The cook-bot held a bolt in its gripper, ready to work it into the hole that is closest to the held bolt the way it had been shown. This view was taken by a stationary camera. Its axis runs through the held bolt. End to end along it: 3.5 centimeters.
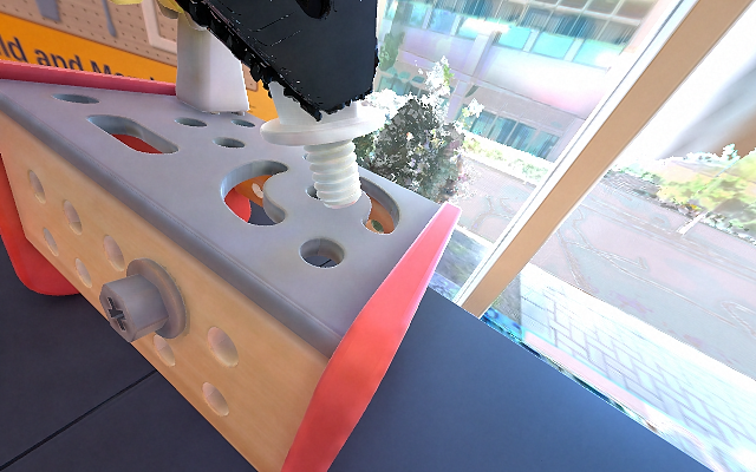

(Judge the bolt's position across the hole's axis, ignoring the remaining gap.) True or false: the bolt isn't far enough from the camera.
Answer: False

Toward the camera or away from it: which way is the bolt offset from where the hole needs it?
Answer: Away

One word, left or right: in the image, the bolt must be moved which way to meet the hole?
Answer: left

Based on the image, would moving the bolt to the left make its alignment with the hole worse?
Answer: No

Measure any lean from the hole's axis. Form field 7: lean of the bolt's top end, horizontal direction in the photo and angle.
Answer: Left, 22°

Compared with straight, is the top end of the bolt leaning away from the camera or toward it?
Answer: Toward

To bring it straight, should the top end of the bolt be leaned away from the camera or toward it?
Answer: Lean it 3 degrees away from the camera.

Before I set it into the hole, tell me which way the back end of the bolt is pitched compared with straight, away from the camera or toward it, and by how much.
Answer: Toward the camera by 3°
